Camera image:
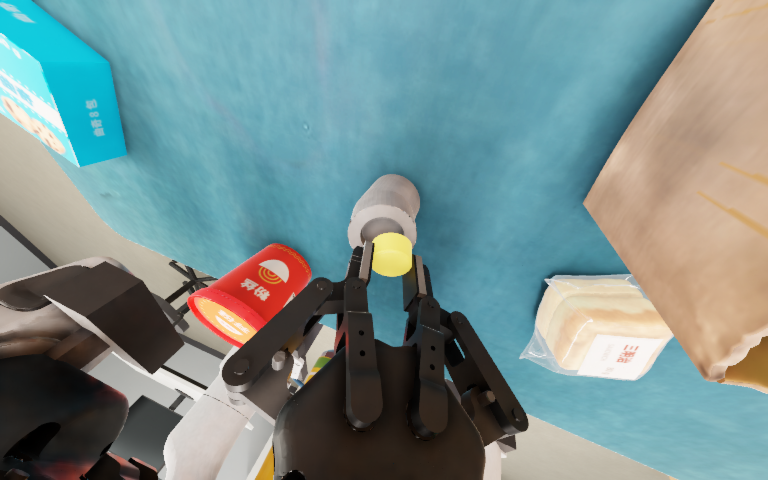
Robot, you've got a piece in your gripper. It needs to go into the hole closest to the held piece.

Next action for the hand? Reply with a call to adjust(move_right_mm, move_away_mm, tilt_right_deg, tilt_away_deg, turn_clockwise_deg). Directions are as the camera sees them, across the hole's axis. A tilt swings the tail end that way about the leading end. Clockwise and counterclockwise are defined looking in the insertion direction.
adjust(-7.5, 2.0, 3, -13, 0)
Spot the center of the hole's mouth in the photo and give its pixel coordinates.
(382, 236)
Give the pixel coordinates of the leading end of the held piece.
(391, 246)
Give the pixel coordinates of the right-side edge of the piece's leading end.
(412, 247)
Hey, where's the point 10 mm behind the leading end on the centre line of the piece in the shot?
(391, 257)
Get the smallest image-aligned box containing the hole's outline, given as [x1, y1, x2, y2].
[360, 217, 404, 254]
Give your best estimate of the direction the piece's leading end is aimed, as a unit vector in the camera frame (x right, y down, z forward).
[0.07, -0.72, 0.69]
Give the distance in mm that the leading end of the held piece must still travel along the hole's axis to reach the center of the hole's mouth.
17.5 mm
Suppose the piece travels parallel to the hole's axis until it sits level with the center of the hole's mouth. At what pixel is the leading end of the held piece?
(391, 234)
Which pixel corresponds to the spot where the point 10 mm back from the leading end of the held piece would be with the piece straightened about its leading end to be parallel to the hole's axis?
(391, 254)
